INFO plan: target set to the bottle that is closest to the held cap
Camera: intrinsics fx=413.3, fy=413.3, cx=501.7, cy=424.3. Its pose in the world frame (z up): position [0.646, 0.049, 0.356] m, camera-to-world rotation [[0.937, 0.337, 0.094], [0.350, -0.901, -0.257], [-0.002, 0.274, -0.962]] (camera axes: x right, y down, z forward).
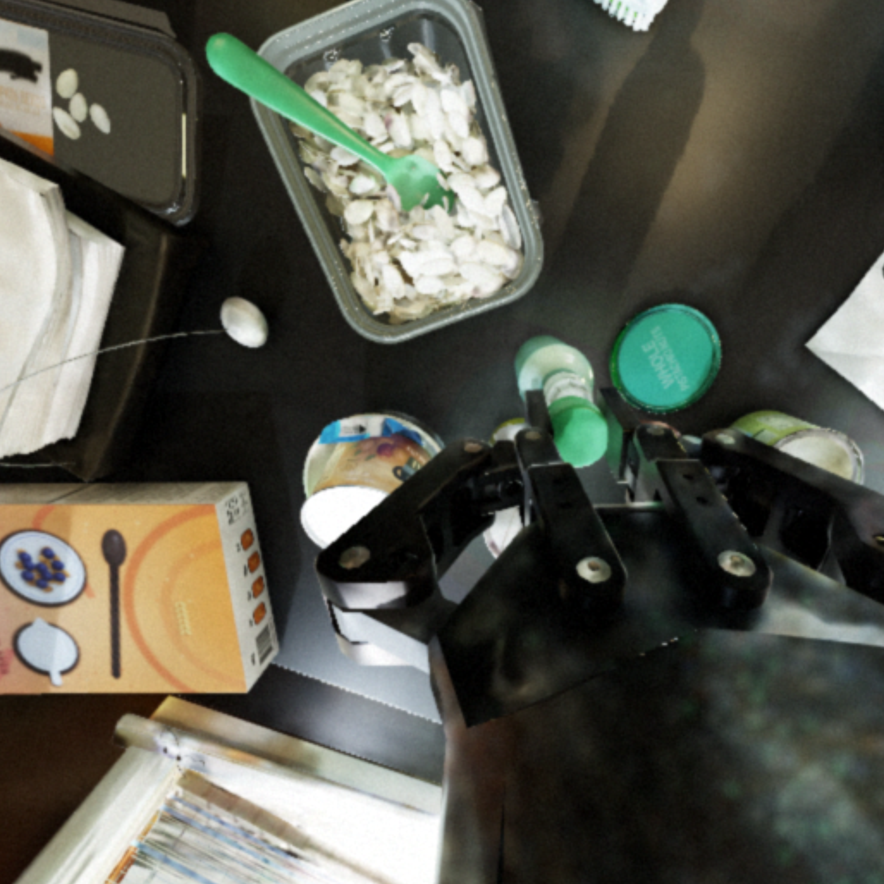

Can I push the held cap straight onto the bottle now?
Not yet. Shift the held cap 5.9 mm right. Then slide it straight on.
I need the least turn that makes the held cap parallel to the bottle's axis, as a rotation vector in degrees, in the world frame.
[1, 1, 0]
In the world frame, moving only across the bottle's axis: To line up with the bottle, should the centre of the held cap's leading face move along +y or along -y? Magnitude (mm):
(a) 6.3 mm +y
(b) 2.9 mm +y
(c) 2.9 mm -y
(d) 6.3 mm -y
b
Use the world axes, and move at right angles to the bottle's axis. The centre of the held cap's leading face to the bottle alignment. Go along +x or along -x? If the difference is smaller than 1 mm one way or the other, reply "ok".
+x
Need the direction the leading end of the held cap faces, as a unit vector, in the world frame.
[0.01, -0.02, -1.00]
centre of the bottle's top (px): (573, 407)
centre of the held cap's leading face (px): (570, 424)
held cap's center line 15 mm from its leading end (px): (576, 433)
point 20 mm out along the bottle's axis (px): (581, 417)
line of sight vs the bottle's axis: 17°
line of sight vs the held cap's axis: 17°
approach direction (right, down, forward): [0.00, -0.27, 0.96]
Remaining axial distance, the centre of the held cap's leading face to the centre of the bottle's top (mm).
Unclear from this far: roughly 10 to 31 mm. A closer look would help.
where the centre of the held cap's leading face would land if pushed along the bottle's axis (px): (561, 408)
